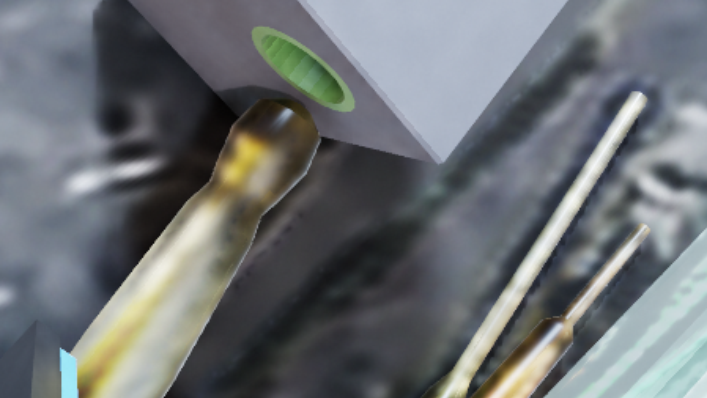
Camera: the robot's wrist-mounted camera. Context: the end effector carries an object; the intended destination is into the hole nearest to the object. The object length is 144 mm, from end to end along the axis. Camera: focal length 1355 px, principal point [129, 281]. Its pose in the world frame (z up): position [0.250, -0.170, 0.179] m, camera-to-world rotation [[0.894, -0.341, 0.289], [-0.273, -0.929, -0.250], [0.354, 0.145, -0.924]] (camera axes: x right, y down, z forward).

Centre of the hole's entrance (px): [302, 69]
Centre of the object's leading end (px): [298, 108]
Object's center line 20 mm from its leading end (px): [208, 237]
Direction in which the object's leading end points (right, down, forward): [0.57, -0.82, 0.10]
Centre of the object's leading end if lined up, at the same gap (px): [296, 77]
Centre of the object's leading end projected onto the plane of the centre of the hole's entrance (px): [303, 101]
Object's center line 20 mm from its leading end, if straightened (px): [201, 231]
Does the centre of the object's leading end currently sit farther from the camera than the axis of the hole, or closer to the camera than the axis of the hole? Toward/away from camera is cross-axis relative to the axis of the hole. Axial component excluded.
Farther
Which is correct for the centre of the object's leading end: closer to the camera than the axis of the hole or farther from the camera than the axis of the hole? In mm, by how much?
9.7 mm farther
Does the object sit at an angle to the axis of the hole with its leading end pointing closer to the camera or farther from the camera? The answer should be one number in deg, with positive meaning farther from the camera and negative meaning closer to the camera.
-1
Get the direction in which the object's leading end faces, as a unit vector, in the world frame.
[0.82, 0.58, -0.01]
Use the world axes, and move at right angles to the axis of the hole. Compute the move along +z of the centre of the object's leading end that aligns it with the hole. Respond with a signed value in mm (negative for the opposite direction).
8.0
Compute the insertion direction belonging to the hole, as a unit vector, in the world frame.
[0.85, 0.53, 0.00]
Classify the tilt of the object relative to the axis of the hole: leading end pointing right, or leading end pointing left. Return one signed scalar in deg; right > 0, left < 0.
-3
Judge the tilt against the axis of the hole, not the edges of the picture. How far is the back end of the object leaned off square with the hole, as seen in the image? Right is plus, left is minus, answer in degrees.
3°
